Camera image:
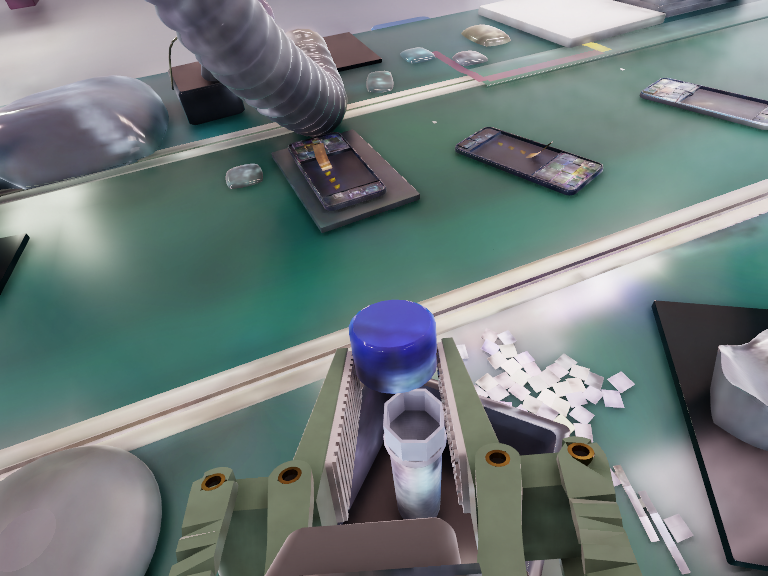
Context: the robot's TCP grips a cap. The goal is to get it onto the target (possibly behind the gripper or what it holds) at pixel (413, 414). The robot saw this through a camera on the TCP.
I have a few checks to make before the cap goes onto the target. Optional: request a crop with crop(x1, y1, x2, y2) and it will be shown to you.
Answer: crop(280, 240, 500, 460)
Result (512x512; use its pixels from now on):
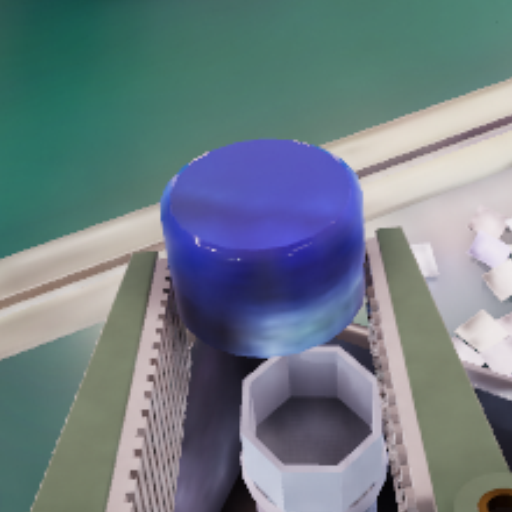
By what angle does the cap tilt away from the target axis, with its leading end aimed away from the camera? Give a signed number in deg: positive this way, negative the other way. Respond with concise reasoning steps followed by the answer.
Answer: If it were straight, the cap would be seen about 36° from end-on
It's seen about 48° from end-on
Its top leans 48 - 36 = 12° away from the camera, so its leading end points toward the camera
Answer: -12
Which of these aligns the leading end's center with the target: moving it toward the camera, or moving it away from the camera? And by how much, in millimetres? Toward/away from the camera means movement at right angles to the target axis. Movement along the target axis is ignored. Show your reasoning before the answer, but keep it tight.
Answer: Leading end at (269, 286), target at (311, 406)
Gap along the axis ≈ 29.4 mm
Pushed straight on, it lands at (277, 374)
Its miss has a component of 34.3 px away from the camera
Scale that way ≈ 4.57 px/mm
Offset = 34.3 / 4.57 = 7.5 mm
Answer: toward, 7.5 mm
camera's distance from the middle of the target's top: 21.2 cm
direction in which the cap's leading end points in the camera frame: [0.09, 0.84, 0.54]
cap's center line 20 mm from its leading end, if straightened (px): (263, 215)
